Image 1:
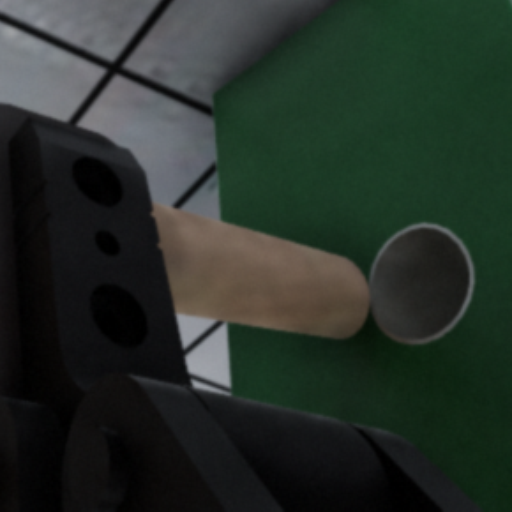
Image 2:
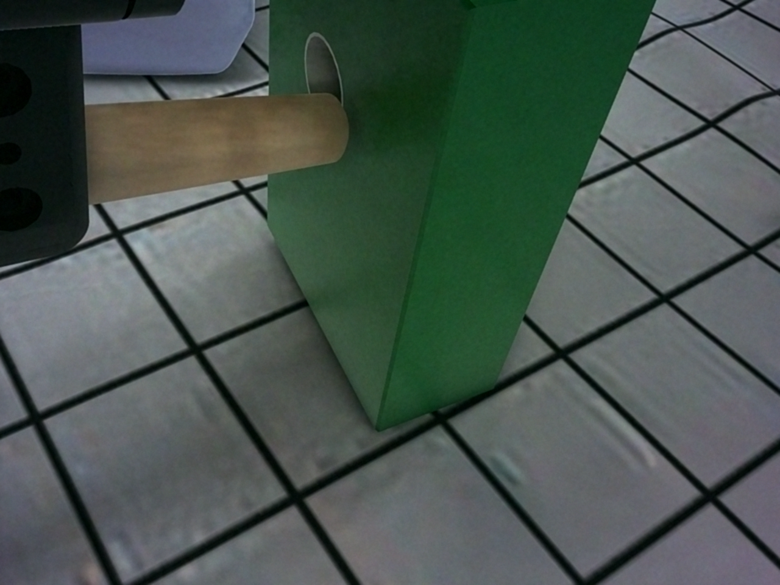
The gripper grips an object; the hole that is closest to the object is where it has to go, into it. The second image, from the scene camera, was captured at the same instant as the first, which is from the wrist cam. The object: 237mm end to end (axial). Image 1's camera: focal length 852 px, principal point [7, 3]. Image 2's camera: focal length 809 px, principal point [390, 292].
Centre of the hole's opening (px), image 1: [417, 281]
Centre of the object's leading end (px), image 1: [343, 297]
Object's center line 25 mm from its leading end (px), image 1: [216, 268]
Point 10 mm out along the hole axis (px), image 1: [370, 253]
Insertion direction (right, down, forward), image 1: [0.82, 0.50, 0.28]
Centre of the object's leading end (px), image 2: [333, 127]
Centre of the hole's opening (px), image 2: [323, 83]
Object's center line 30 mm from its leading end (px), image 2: [175, 146]
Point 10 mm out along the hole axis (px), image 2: [272, 93]
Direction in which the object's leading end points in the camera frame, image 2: [0.80, -0.21, 0.56]
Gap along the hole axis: 2.8 mm
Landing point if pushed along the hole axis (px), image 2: [347, 124]
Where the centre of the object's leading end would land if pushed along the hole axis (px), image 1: [355, 304]

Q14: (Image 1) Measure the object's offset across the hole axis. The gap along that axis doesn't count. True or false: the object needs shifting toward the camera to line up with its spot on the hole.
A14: True

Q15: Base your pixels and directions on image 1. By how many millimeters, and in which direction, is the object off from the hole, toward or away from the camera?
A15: 8.3 mm away from the camera

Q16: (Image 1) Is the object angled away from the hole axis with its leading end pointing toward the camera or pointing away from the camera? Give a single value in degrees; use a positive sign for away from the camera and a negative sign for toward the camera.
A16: 5

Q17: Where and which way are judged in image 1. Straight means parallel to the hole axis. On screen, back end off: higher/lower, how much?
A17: Lower, 12°

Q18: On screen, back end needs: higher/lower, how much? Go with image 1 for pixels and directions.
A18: Higher, 12°
